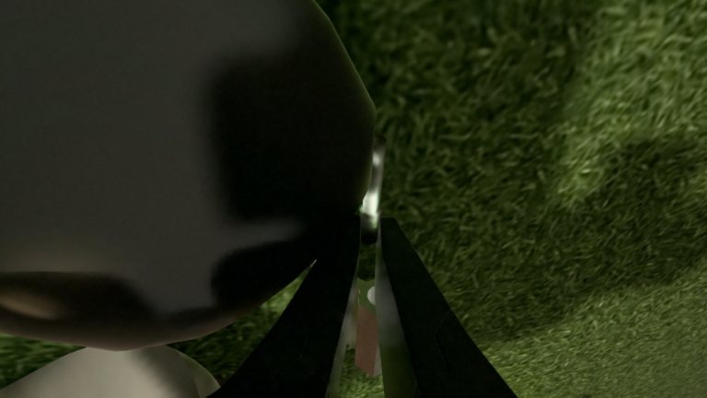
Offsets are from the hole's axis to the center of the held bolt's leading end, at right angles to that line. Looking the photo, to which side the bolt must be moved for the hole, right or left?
Right

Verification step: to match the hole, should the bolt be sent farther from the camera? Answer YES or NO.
YES

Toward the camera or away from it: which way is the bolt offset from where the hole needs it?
Toward
